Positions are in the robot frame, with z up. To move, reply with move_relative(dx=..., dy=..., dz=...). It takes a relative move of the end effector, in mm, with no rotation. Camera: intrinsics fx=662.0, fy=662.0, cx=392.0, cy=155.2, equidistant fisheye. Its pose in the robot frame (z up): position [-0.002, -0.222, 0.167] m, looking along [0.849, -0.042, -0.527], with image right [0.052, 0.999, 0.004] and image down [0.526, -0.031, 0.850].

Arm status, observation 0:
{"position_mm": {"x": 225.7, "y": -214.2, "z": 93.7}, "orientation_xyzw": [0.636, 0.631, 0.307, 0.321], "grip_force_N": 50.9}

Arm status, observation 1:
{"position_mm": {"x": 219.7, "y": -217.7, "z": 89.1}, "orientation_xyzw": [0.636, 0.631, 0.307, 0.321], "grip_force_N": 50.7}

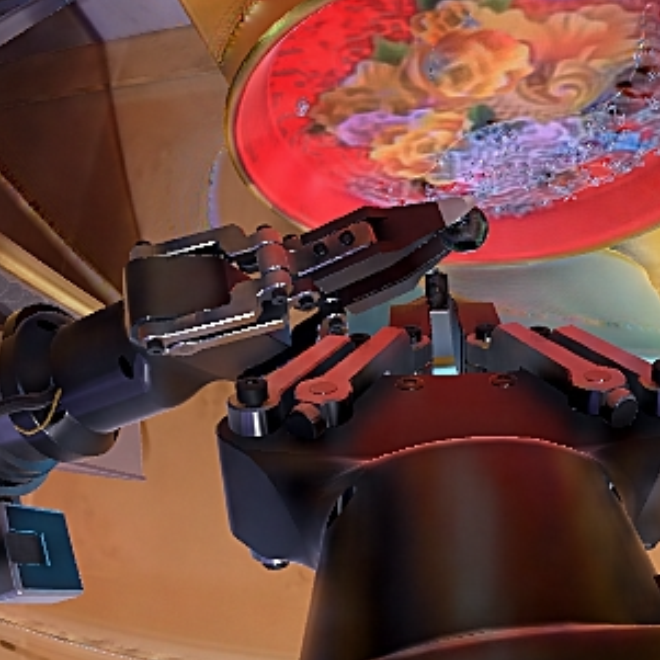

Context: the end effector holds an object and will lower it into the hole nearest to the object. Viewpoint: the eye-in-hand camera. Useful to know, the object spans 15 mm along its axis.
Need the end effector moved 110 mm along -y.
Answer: move_relative(dx=0.0, dy=-110.0, dz=0.0)
